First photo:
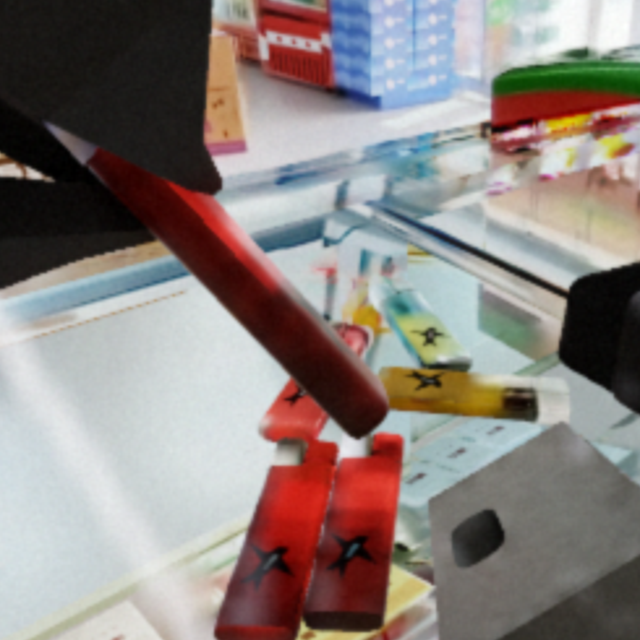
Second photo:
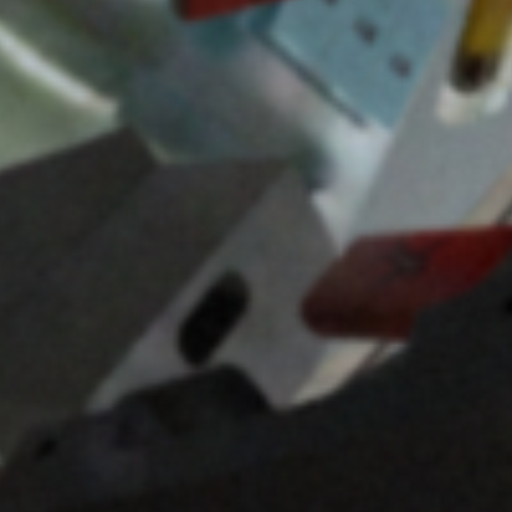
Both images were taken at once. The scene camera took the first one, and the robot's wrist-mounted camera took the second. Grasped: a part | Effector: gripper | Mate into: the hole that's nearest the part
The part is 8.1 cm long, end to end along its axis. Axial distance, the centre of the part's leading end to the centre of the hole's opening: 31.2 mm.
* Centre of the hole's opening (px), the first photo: (476, 536)
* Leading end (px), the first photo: (371, 413)
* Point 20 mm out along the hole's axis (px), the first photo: (424, 452)
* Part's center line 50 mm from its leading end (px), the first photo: (187, 216)
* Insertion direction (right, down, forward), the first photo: [0.50, 0.85, 0.12]
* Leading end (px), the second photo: (339, 285)
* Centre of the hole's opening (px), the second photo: (214, 317)
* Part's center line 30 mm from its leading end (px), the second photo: (455, 284)
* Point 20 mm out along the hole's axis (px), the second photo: (292, 322)
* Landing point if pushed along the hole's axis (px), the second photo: (214, 281)
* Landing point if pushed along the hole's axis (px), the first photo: (451, 541)
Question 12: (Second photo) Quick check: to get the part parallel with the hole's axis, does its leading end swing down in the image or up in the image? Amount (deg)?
0°
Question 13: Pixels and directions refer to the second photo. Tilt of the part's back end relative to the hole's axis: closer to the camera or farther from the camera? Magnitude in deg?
Closer, 14°
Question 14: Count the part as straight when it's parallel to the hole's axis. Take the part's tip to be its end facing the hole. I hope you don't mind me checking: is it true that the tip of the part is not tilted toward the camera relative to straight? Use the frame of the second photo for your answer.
Yes
